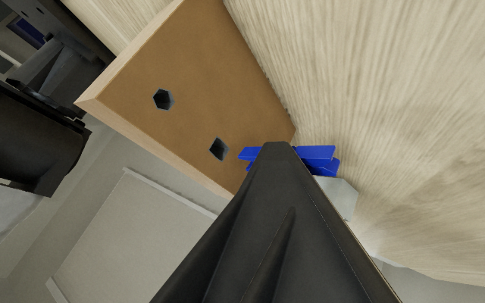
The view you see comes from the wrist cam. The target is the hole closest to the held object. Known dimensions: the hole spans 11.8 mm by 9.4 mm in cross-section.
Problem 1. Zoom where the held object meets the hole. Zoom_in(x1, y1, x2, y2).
zoom_in(170, 80, 340, 250)
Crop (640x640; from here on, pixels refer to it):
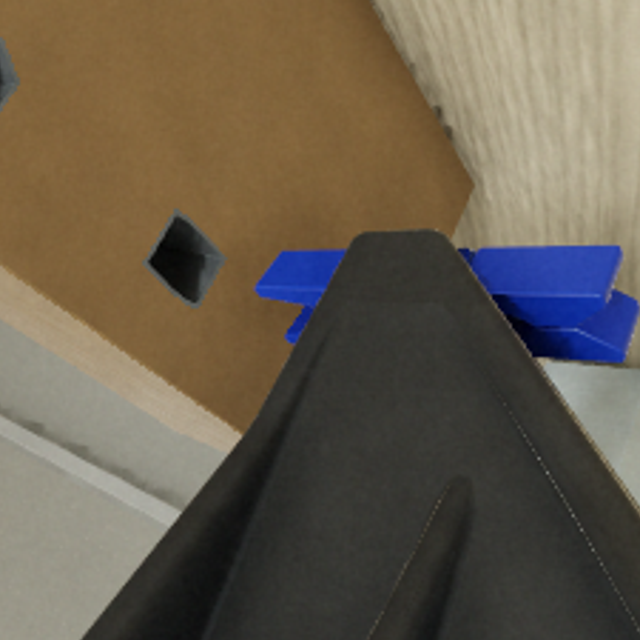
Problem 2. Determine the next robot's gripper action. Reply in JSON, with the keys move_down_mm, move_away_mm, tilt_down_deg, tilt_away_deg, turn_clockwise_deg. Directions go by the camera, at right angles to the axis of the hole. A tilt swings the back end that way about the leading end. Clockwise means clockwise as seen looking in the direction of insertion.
{"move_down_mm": -2.4, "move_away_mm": -3.5, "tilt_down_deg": 8, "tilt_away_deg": 0, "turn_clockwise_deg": -17}
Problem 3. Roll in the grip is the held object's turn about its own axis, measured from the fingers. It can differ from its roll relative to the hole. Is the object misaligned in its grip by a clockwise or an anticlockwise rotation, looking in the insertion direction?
Clockwise
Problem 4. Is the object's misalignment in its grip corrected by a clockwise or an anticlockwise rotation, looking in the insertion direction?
Anticlockwise
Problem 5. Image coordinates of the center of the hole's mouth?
(186, 260)
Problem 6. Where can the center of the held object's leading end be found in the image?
(283, 297)
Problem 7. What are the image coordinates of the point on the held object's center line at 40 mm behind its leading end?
(575, 303)
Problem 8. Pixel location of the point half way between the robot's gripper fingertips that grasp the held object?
(424, 261)
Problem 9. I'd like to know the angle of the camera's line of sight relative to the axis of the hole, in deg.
41 deg
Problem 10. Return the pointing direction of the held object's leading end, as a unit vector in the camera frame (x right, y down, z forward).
[-0.75, 0.01, 0.67]
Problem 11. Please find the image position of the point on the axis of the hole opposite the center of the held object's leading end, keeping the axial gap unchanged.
(270, 276)
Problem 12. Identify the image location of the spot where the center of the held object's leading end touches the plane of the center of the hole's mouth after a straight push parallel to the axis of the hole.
(200, 279)
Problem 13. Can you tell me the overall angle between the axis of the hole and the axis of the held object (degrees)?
8 deg
